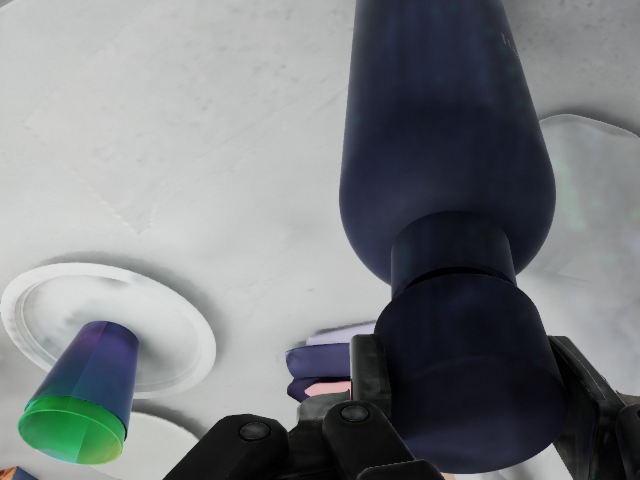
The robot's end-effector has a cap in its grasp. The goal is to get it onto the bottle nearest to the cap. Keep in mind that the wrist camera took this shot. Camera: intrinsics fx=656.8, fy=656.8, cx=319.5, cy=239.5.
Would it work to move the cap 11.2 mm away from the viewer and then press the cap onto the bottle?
Not yet. Swing the cap's back end 4 deg to the left and 4 deg away from the viewer, pivoting on its leading end. Then make that move, and guide it straight on.
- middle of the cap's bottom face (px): (455, 333)
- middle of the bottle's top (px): (454, 306)
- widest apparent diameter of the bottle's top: 129 px
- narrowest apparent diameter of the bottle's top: 84 px
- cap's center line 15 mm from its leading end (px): (464, 379)
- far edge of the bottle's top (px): (458, 345)
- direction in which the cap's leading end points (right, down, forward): [0.02, -0.62, 0.79]
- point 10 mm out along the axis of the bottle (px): (457, 333)
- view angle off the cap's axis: 47 deg
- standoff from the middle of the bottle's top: 19.1 mm
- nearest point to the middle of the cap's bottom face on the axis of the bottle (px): (459, 360)
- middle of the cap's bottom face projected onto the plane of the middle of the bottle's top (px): (450, 279)
